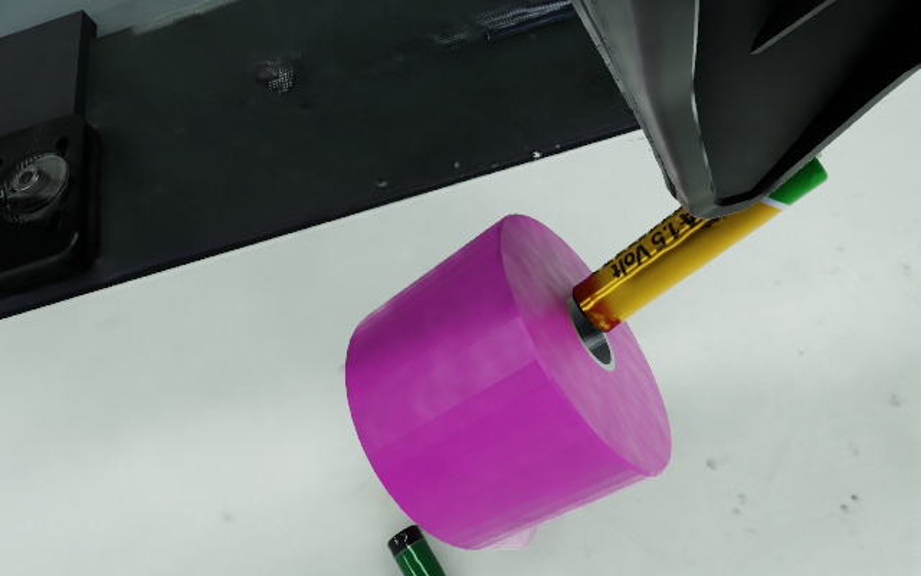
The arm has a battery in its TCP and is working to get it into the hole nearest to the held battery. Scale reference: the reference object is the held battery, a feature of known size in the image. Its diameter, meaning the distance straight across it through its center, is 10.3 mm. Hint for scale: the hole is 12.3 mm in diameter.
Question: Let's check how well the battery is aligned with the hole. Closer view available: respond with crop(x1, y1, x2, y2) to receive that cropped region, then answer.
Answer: crop(540, 150, 840, 450)
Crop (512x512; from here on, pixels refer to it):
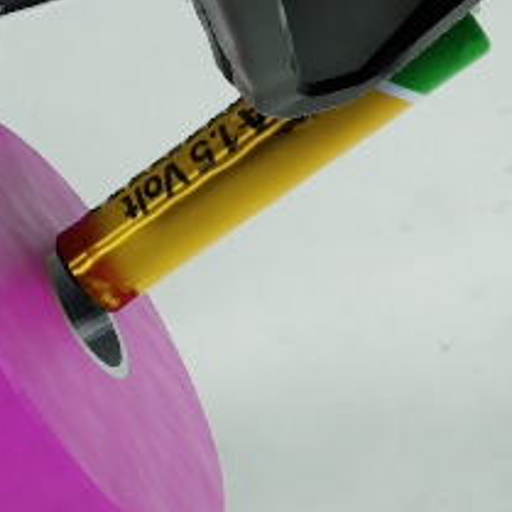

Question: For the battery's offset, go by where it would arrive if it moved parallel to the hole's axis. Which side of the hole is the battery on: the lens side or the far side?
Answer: the far side

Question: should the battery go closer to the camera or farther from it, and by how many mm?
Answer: closer to the camera, 2.0 mm

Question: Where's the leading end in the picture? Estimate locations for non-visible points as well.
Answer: (83,275)

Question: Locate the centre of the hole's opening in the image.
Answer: (87,314)

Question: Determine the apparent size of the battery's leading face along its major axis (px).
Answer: 97

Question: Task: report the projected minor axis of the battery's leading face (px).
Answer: 28

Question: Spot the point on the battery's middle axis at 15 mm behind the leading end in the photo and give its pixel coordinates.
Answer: (200,191)

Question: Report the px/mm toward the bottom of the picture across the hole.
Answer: 9.7

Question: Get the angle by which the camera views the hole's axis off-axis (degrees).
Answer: 72.4

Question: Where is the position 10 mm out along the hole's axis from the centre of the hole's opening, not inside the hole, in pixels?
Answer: (170,267)

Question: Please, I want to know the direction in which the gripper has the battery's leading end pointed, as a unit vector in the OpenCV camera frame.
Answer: [-0.70, 0.58, 0.42]

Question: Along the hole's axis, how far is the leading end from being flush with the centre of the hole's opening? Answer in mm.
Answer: 1.2 mm

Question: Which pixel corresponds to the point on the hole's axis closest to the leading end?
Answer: (97,308)

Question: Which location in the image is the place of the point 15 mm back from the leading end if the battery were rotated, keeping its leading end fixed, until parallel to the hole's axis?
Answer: (208,201)

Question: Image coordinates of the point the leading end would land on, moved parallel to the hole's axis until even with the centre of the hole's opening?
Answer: (74,281)
